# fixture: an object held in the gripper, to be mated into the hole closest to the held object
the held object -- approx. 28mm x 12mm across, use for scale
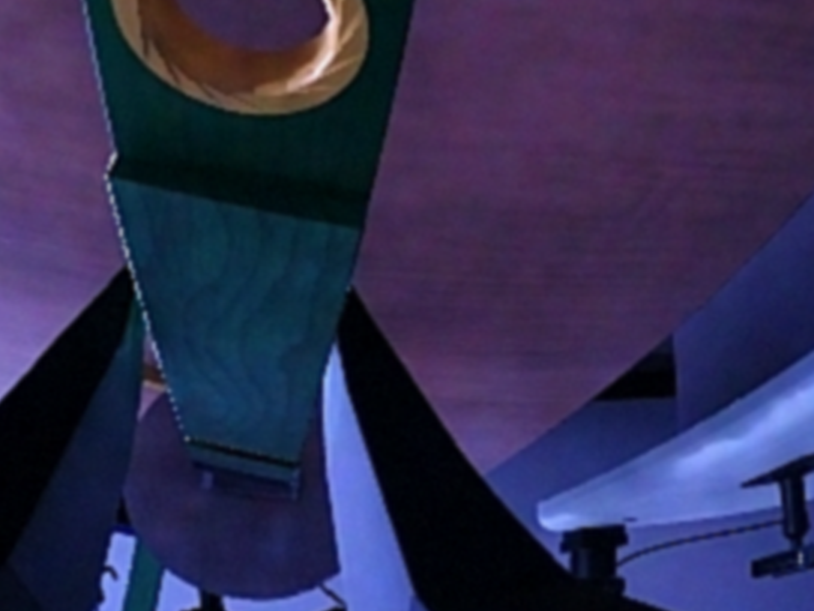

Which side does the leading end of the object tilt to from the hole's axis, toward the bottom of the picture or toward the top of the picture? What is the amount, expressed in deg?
0 degrees
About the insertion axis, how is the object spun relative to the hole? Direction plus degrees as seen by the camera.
CW 5°
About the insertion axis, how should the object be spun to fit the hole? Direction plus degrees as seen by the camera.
CCW 5°
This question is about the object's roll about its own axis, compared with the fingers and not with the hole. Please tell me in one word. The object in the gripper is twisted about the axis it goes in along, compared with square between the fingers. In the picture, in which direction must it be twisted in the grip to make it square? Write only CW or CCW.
CCW
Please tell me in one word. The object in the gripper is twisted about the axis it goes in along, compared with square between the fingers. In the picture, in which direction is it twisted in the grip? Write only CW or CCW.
CW
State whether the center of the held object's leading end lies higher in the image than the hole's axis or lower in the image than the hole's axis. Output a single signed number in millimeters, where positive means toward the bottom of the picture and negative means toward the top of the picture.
-0.7
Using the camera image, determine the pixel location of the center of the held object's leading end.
(246, 461)
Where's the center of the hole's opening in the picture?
(251, 474)
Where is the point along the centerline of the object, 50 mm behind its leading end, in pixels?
(245, 415)
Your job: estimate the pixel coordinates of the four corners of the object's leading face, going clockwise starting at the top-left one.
(204, 431), (298, 452), (289, 490), (193, 468)
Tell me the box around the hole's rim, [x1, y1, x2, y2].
[201, 448, 301, 499]
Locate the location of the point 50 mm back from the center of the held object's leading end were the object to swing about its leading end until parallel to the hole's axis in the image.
(223, 415)
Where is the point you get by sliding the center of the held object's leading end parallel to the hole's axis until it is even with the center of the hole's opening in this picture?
(251, 472)
